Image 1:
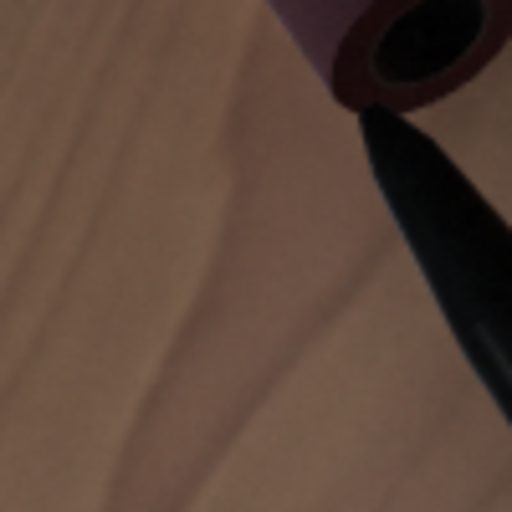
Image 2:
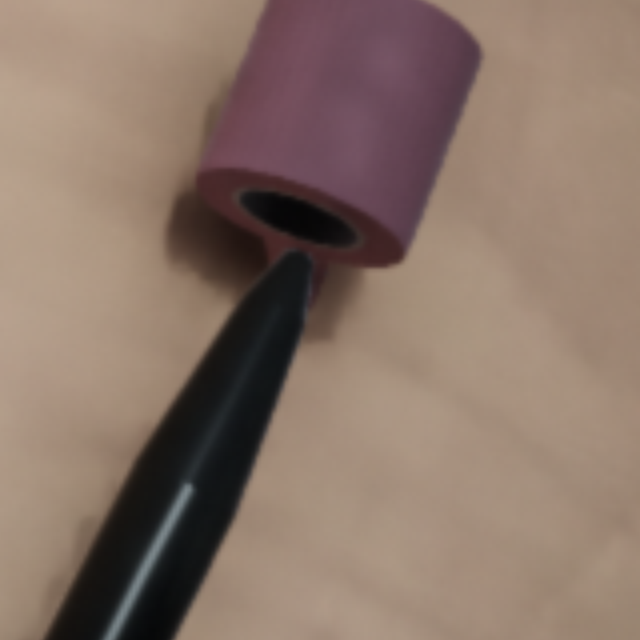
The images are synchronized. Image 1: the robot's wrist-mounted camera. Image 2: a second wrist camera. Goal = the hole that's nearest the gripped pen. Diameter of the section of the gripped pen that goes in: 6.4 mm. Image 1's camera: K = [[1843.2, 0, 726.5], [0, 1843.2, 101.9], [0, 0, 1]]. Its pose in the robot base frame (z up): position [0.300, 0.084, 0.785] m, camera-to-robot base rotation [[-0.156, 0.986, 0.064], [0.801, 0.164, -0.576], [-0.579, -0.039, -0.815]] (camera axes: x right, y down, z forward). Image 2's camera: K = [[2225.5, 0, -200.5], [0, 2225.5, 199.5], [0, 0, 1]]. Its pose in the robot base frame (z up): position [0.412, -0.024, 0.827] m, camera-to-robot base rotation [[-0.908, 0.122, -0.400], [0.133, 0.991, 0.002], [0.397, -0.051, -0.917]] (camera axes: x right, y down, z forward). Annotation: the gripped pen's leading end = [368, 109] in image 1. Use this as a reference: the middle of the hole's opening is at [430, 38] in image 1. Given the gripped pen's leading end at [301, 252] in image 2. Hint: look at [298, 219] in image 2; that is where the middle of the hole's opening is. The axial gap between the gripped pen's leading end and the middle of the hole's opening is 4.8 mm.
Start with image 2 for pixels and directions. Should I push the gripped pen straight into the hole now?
Not yet. Swing the gripped pen's rear end 4° right, pivoting on its leading end. Shift the gripped pen 1.2 mm left and 7.9 mm away from the camera. Then slide it straight in.
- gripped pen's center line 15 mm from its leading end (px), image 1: [476, 265]
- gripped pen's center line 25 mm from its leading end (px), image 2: [152, 555]
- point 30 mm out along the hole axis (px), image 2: [156, 576]
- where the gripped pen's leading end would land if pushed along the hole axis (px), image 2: [324, 194]
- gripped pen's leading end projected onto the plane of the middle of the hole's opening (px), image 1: [337, 64]
